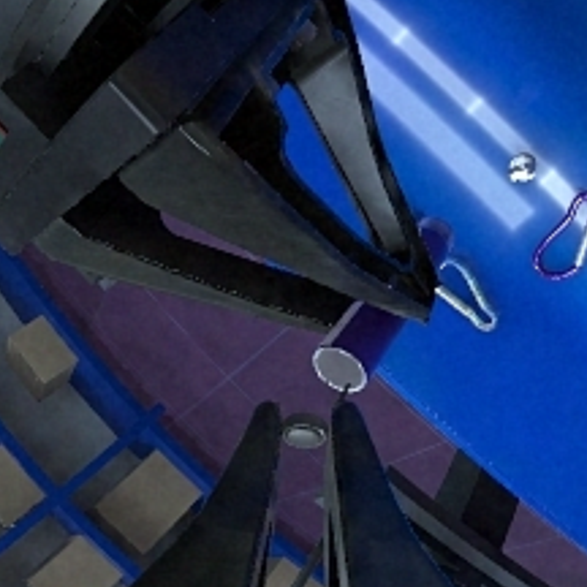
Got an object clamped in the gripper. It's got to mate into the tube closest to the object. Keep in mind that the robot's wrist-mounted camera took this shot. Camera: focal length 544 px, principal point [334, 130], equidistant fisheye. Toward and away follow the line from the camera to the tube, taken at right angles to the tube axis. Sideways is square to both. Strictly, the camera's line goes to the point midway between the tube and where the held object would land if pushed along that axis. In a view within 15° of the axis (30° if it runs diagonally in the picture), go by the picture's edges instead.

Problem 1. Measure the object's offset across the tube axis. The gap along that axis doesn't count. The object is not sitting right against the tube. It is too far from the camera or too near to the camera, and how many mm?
Too far from the camera, by 4 mm.
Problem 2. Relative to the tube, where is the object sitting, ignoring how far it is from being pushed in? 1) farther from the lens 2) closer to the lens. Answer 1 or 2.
1
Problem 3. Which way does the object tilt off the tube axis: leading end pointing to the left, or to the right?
Left
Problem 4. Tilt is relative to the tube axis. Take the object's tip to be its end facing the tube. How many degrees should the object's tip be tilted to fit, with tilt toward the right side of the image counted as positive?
26.1°
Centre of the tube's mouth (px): [339, 369]
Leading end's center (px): [304, 424]
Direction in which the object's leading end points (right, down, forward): [0.02, -0.39, 0.92]
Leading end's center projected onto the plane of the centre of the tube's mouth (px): [338, 381]
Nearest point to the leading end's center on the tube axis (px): [305, 413]
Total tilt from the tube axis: 27.6°
